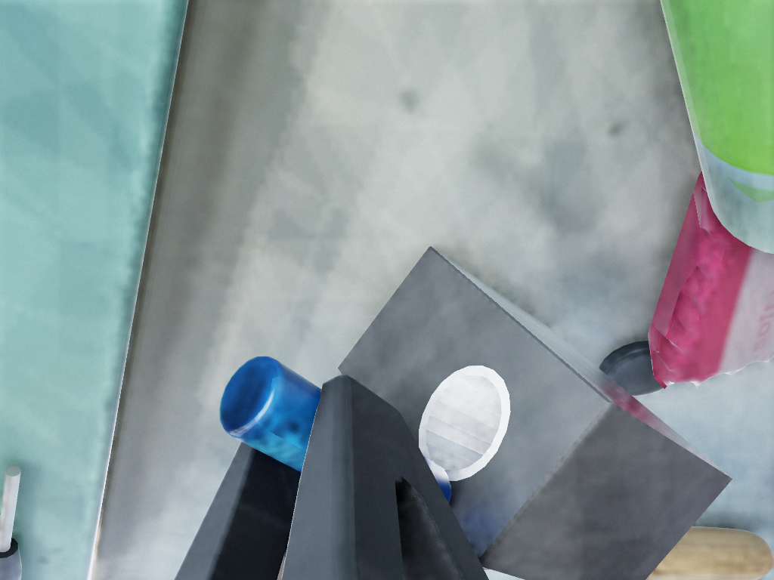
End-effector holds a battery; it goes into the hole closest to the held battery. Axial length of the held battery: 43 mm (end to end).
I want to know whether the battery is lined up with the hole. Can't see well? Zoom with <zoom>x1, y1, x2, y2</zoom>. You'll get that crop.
<zoom>160, 150, 590, 580</zoom>
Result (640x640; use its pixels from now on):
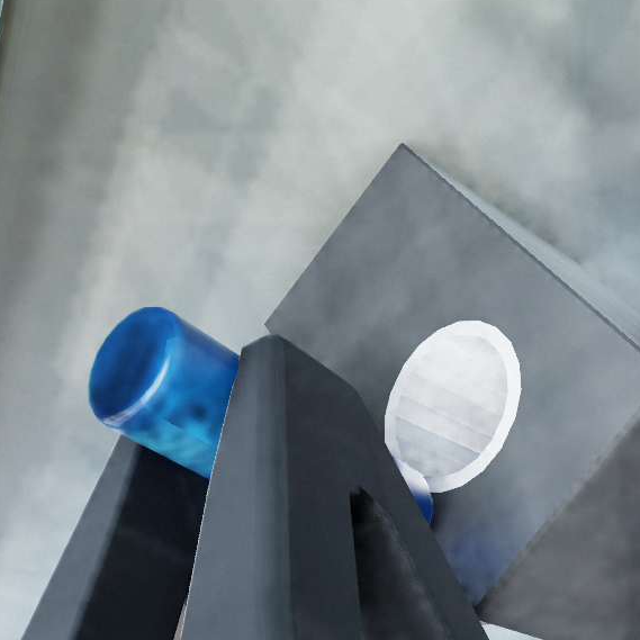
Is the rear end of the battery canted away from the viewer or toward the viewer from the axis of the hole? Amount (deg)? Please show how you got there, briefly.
If it were straight, the battery would be seen about 43° from end-on
It's seen about 36° from end-on
Its rear end leans 43 - 36 = 7° toward the viewer, so its leading end points away from the viewer
Final answer: toward, 7°
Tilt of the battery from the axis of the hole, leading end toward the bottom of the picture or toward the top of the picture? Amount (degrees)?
down, 6°
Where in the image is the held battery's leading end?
[396, 518]
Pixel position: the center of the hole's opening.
[449, 404]
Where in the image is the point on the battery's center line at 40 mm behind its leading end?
[146, 378]
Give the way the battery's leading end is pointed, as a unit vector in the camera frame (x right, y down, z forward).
[0.55, 0.48, 0.68]
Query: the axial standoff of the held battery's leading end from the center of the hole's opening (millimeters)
2.0 mm
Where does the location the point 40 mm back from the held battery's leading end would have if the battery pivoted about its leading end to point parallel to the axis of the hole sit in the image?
[93, 407]
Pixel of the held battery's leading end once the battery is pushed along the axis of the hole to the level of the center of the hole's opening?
[408, 522]
